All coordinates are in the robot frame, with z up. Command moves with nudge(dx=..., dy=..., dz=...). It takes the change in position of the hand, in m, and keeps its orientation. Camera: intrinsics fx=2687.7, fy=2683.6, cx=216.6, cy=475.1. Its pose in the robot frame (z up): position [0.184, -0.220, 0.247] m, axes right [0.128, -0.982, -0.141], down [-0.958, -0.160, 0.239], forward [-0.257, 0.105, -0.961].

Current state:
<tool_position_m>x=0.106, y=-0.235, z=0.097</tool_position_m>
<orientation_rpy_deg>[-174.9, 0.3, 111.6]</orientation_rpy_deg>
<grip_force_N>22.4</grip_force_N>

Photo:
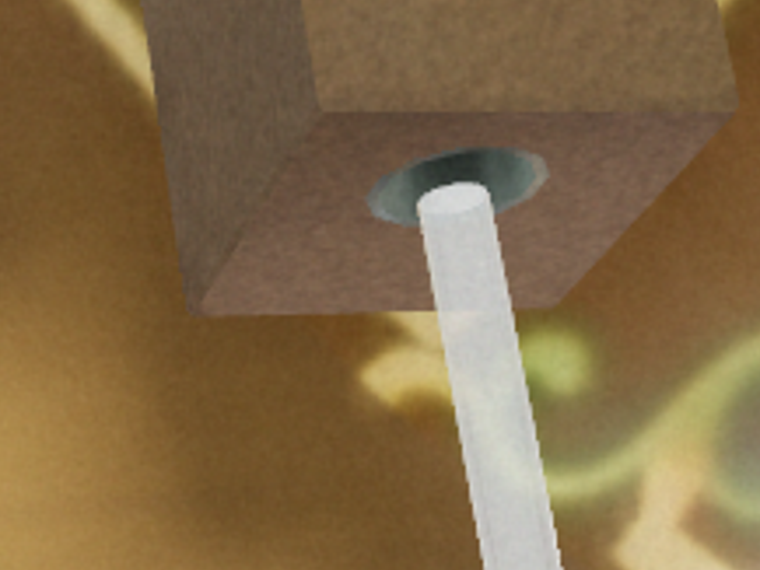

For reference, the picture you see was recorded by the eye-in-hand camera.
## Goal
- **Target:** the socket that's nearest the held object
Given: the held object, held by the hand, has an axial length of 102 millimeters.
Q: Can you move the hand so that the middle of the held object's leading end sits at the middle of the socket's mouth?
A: nudge(dx=0.000, dy=0.000, dz=-0.005)
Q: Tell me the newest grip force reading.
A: 22.4 N
